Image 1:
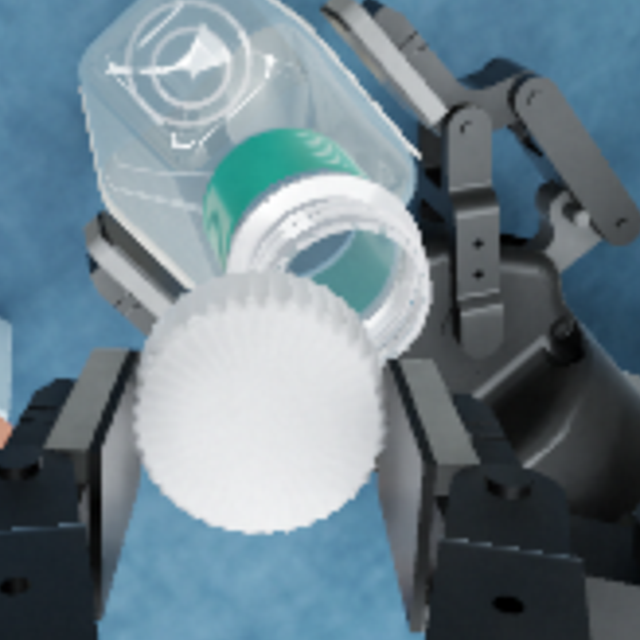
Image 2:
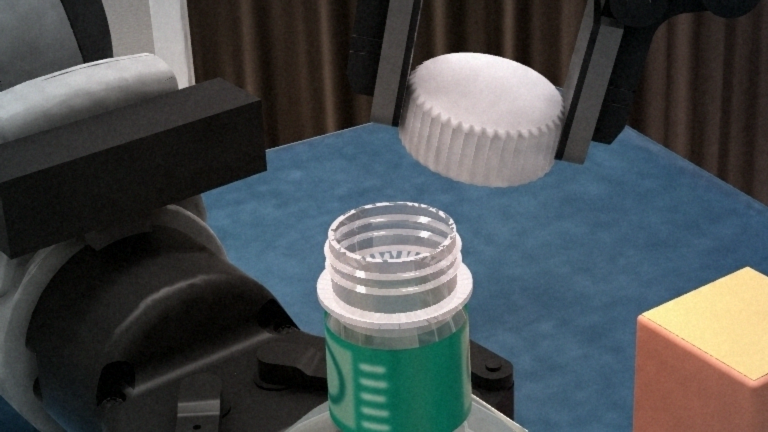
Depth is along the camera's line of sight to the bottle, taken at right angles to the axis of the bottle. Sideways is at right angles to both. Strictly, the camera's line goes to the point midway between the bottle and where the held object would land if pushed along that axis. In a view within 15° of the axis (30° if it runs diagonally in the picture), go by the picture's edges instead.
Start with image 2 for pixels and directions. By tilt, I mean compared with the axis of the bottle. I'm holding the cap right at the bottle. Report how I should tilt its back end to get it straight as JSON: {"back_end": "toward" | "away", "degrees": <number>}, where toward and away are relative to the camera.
{"back_end": "away", "degrees": 7}
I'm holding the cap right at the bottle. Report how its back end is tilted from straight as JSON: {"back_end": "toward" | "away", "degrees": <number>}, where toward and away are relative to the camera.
{"back_end": "toward", "degrees": 7}
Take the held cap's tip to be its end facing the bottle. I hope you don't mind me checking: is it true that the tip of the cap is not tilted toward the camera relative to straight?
Yes
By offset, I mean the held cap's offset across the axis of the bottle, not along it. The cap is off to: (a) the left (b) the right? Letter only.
b
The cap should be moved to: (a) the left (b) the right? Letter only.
a
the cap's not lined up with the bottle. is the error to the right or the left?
to the right
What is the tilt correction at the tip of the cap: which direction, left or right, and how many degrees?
Right, 12°
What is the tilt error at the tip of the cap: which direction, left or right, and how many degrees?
Left, 12°
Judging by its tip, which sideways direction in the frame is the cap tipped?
Left
